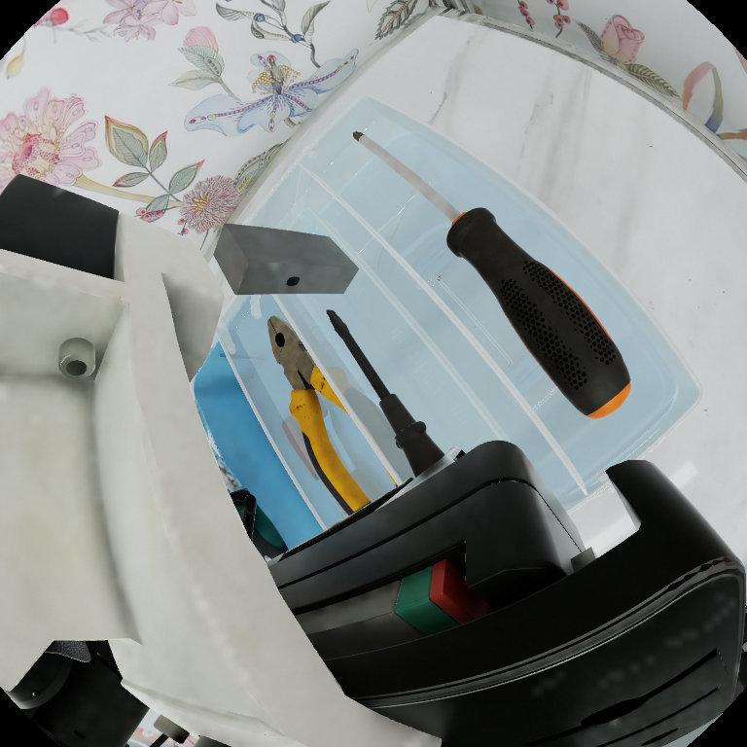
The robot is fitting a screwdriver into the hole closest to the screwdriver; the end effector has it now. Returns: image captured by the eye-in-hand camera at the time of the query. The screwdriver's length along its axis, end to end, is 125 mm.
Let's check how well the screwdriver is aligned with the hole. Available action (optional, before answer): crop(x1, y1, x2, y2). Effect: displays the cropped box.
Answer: crop(260, 230, 390, 360)
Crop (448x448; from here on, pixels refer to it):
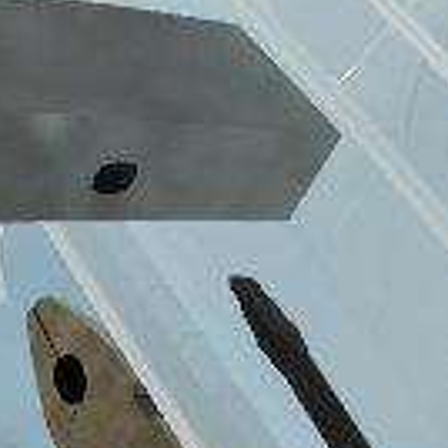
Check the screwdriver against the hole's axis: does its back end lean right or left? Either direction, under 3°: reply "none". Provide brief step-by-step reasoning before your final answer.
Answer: Leading end at [239, 277]
20 mm back along its center line: [313, 391]
If it were straight, that would be at [324, 387]
The difference has a component of 11.4 px left
At about 8.22 px/mm, that's 11.4 / 8.22 = 1.4 mm
Its back end leans asin(1.4 / 20) = 4° that way, so its leading end points right
Final answer: left
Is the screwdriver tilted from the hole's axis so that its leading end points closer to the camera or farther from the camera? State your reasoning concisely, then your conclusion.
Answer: If it were straight, the screwdriver would be seen about 58° from end-on
It's seen about 55° from end-on
Its back end leans 58 - 55 = 3° closer to the camera, so its leading end points farther from the camera
Final answer: farther
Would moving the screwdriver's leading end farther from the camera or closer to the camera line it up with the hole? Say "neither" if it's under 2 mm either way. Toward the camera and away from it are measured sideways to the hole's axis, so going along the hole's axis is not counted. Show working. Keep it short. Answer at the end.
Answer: Leading end at [239, 277], hole at [114, 178]
Gap along the axis ≈ 19.7 mm
Pushed straight in, it lands at [166, 183]
Its miss has a component of 35.4 px farther from the camera
Scale that way ≈ 4.54 px/mm
Offset = 35.4 / 4.54 = 7.8 mm
Final answer: closer
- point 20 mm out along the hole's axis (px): [188, 277]
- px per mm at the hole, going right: 7.6
